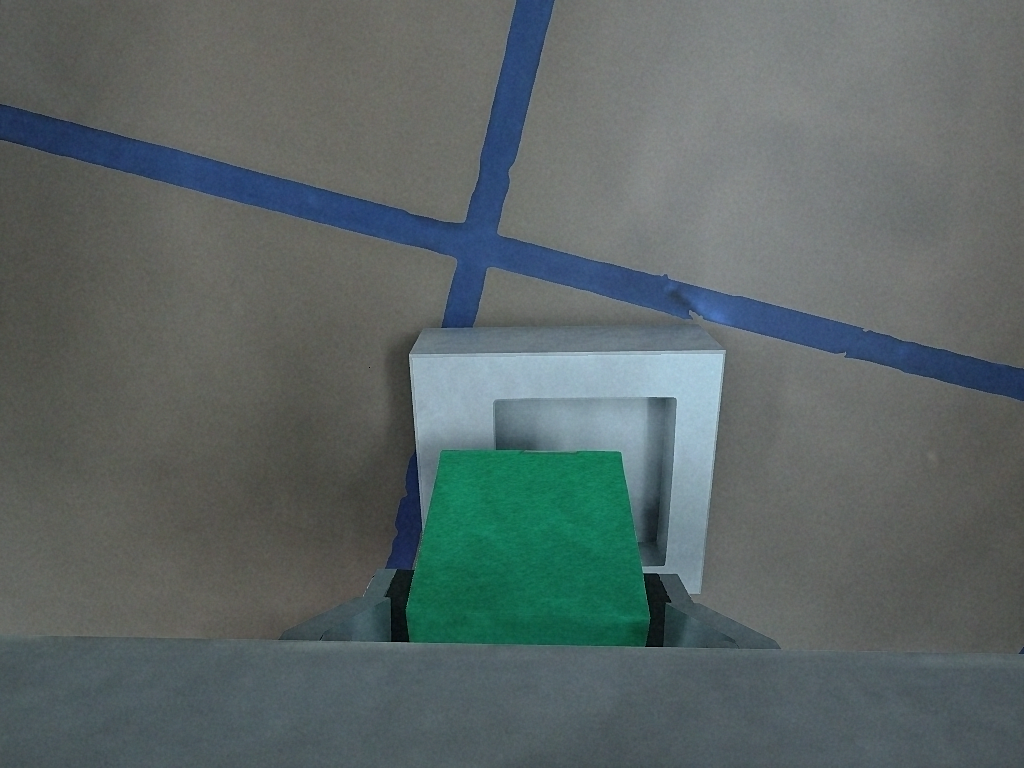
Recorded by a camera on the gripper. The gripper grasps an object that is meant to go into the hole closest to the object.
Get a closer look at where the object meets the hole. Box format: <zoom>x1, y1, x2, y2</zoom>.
<zoom>190, 208, 750, 768</zoom>
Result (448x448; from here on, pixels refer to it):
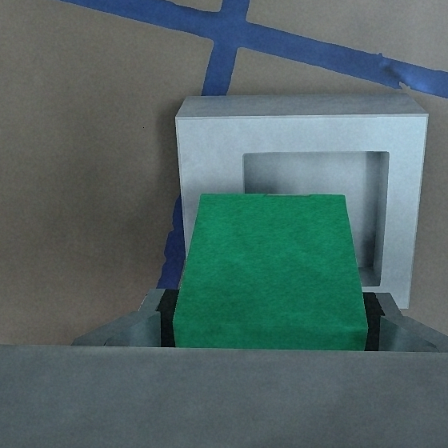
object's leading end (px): [271, 253]
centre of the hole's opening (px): [314, 223]
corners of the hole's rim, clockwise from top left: [241, 152], [391, 150], [380, 287], [245, 288]
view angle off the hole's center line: 30 deg
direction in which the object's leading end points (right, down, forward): [0.01, -0.52, 0.85]
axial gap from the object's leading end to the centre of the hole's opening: 13 mm
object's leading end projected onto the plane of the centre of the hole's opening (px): [271, 233]
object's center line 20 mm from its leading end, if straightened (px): [273, 289]

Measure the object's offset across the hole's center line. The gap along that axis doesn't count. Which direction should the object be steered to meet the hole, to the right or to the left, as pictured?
It should be steered to the right.

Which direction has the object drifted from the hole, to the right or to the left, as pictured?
It has drifted to the left.

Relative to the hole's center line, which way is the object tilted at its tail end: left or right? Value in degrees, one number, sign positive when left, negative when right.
1

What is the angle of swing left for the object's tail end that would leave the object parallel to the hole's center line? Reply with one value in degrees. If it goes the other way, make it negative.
-1

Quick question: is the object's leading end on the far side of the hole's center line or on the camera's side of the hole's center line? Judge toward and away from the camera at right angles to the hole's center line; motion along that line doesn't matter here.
far side

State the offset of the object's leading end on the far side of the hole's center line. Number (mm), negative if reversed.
2

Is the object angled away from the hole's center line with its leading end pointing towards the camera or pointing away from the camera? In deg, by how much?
11 deg towards

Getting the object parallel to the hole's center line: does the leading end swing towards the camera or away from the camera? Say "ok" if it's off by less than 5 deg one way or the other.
away

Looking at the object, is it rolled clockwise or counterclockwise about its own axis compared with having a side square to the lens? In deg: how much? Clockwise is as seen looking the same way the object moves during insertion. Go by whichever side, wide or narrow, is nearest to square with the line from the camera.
2 deg clockwise

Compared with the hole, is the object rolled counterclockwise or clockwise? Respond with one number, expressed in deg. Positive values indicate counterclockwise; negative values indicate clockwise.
-1

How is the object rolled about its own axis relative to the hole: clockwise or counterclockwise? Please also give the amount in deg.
1 deg clockwise
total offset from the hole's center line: 16 mm
